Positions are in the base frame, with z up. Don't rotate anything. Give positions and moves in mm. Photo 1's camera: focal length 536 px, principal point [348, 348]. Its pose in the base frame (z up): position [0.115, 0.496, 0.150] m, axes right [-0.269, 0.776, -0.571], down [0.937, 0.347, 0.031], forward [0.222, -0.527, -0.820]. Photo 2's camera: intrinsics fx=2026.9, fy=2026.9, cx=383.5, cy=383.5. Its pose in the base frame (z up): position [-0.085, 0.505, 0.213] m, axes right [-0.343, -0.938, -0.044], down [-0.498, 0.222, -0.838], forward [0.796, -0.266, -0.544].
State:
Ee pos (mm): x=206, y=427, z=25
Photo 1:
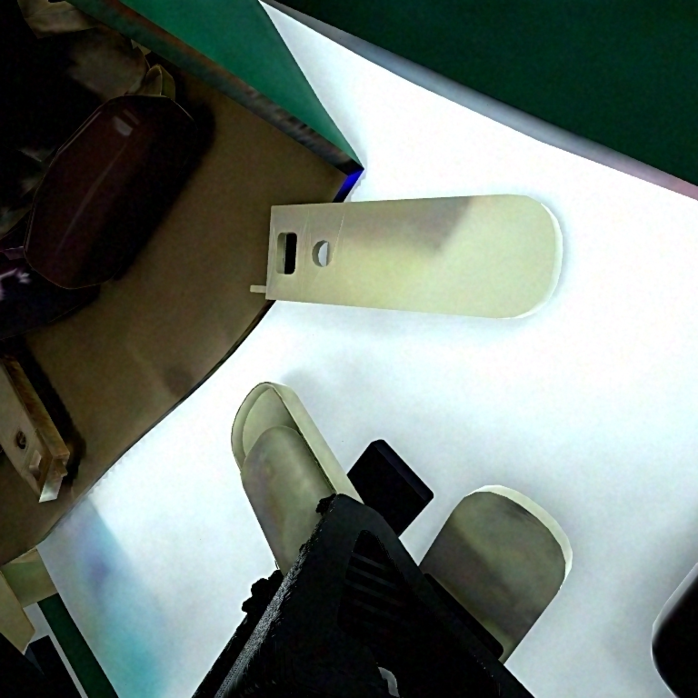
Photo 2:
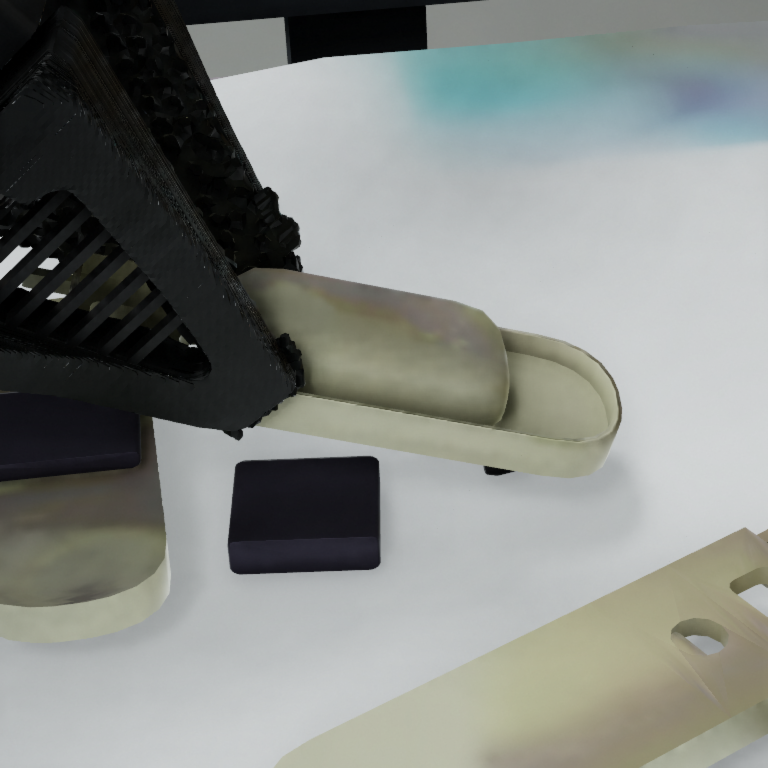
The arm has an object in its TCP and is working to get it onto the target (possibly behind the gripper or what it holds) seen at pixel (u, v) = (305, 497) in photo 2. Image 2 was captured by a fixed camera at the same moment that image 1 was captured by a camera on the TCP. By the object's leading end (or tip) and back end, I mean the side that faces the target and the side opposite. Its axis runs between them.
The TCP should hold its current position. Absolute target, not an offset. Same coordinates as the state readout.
x=206, y=427, z=25
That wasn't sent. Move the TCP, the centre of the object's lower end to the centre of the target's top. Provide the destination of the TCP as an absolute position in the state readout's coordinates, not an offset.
x=200, y=433, z=5
